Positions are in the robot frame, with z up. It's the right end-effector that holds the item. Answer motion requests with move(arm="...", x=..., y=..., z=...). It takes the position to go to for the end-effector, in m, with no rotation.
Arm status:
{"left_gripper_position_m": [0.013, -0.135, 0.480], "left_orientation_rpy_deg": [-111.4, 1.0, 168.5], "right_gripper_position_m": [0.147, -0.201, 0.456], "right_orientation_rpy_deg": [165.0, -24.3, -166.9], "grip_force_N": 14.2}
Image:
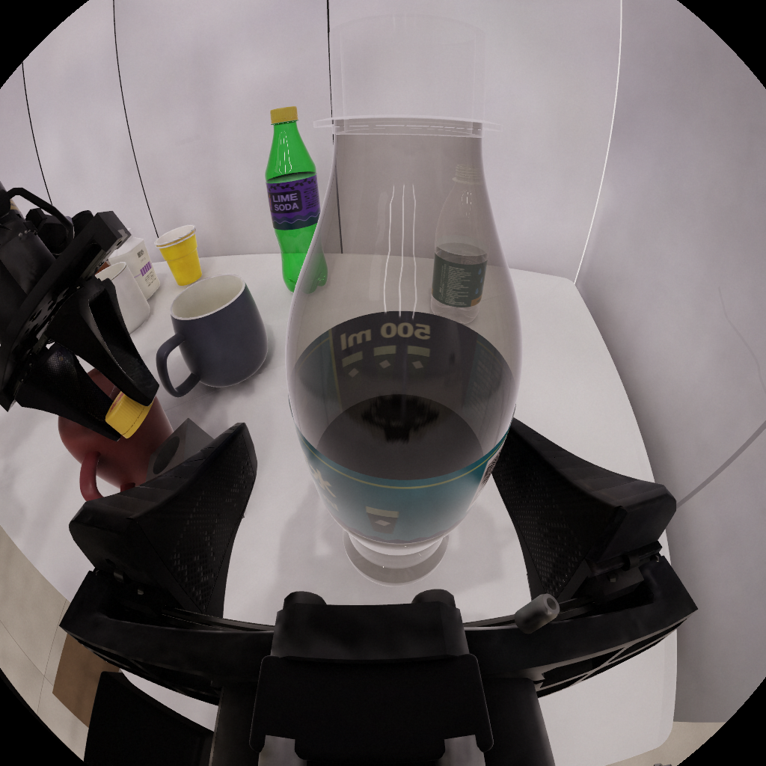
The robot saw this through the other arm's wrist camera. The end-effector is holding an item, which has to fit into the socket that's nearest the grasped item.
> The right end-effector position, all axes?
[0.147, -0.201, 0.456]
